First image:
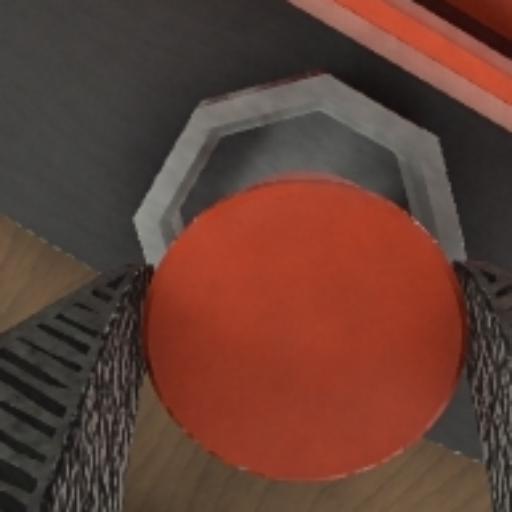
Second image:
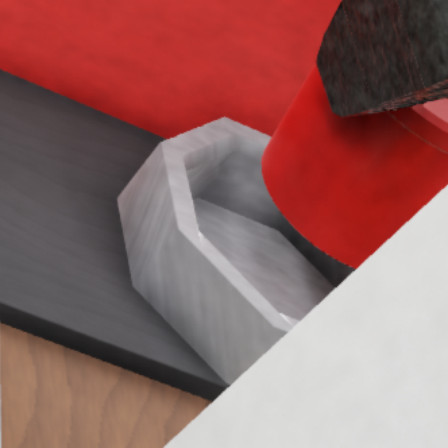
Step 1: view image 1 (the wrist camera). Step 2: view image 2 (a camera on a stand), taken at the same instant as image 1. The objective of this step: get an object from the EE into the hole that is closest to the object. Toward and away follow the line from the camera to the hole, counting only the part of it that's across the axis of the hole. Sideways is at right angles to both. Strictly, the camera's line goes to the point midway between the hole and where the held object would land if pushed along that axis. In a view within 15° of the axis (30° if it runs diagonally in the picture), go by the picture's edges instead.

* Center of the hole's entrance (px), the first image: [301, 240]
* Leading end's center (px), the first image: [304, 268]
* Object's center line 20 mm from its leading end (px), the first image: [304, 308]
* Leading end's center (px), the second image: [342, 205]
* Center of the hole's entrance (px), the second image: [301, 238]
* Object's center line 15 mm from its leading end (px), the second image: [390, 143]
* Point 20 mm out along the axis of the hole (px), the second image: [369, 156]
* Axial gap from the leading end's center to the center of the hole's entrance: 10 mm
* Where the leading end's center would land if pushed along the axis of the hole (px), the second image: [307, 247]
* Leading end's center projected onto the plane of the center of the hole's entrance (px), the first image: [301, 251]
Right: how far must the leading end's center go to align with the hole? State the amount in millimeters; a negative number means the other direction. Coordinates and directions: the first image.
0
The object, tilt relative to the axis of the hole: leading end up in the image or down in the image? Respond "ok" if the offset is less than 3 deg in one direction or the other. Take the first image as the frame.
ok
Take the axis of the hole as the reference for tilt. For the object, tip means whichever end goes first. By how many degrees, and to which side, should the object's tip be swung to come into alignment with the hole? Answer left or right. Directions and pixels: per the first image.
3 degrees, left
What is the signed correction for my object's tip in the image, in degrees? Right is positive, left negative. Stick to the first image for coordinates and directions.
-3°
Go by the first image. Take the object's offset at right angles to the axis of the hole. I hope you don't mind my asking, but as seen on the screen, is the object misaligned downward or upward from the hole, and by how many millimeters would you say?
Downward, 2 mm
